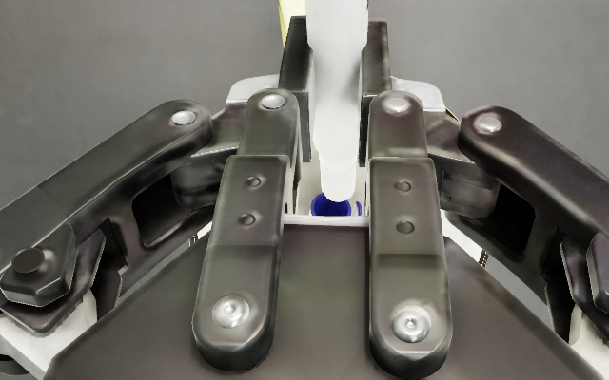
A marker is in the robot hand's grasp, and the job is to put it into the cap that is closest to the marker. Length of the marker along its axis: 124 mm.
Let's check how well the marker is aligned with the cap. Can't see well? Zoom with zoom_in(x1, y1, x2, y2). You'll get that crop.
zoom_in(250, 110, 390, 250)
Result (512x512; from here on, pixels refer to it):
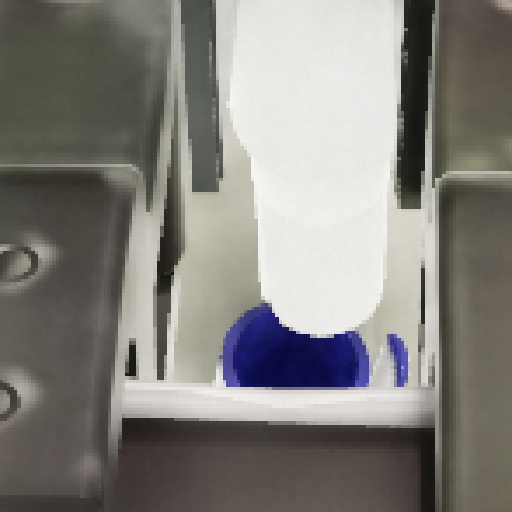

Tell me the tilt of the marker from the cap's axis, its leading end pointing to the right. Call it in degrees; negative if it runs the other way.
8

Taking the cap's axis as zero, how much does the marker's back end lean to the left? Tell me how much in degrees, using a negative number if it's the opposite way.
8

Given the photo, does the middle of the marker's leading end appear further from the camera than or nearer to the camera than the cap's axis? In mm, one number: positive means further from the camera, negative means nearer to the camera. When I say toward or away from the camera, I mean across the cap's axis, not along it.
-1.8

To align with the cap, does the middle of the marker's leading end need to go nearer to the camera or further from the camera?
Further

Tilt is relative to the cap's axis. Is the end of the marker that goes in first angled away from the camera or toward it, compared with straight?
away

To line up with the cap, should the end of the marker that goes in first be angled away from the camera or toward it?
toward

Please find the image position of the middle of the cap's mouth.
(295, 362)

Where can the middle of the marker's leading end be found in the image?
(321, 282)

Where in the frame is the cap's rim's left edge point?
(234, 346)

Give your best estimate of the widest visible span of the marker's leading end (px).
122

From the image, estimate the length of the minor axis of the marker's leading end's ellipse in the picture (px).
105

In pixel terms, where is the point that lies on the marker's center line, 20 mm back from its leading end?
(320, 170)

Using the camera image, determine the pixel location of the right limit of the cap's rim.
(357, 378)

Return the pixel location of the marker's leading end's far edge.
(334, 231)

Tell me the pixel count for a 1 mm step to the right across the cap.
9.6

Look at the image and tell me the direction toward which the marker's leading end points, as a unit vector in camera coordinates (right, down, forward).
[0.05, 0.50, 0.87]

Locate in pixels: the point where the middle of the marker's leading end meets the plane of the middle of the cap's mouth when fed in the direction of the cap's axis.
(296, 378)
